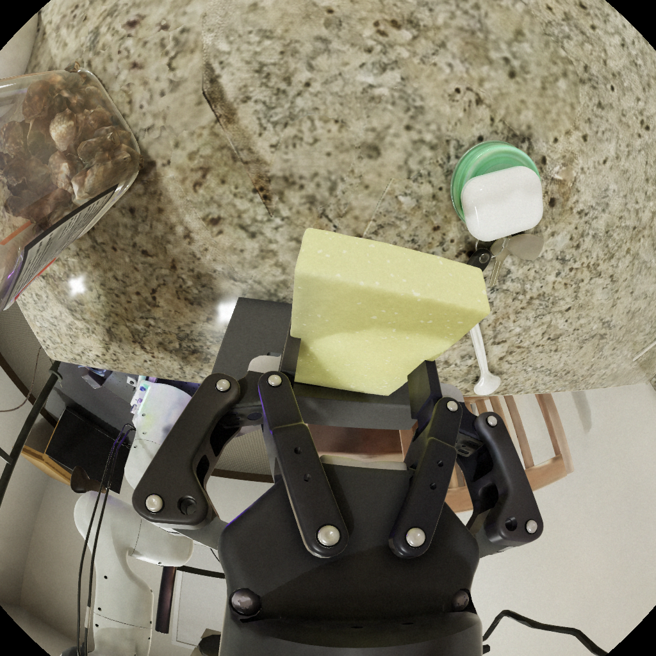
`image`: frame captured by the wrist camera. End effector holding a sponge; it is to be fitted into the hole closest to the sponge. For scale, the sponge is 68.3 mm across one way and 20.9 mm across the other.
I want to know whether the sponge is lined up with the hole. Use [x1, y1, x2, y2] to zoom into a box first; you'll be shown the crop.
[180, 120, 470, 410]
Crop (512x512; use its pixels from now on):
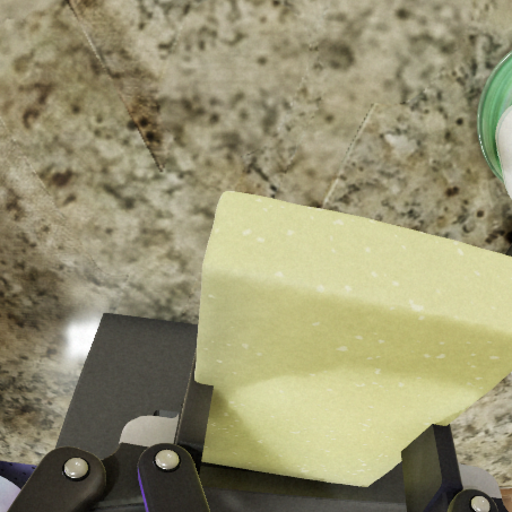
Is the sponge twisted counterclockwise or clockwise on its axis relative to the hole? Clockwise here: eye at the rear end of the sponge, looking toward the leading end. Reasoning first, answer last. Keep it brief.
Across its leading end, its midline runs from (194, 435) to (369, 463)
Matched to the hole, that would run from (193, 440) to (369, 457)
So it's rolled about 4° clockwise
Answer: Clockwise
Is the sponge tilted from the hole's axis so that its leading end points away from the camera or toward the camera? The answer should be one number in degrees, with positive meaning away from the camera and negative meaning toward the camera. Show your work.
If it were straight, the sponge would be seen about 41° from end-on
It's seen about 21° from end-on
Its rear end leans 41 - 21 = 20° toward the camera, so its leading end points away from the camera
Answer: 20
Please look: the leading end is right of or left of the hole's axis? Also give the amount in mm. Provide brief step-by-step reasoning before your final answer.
Leading end at (283, 450), hole at (244, 444)
Gap along the axis ≈ 4.1 mm
Pushed straight in, it lands at (281, 456)
Its miss has a component of 39.4 px right
Scale that way ≈ 2.62 px/mm
Offset = 39.4 / 2.62 = 15.0 mm
Answer: Right, 15.0 mm
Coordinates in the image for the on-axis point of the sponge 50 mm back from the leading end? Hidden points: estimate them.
(314, 397)
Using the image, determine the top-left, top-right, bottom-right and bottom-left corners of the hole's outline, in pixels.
(154, 409), (332, 430), (338, 480), (145, 459)
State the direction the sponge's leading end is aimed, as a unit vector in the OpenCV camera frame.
[-0.14, 0.45, 0.88]
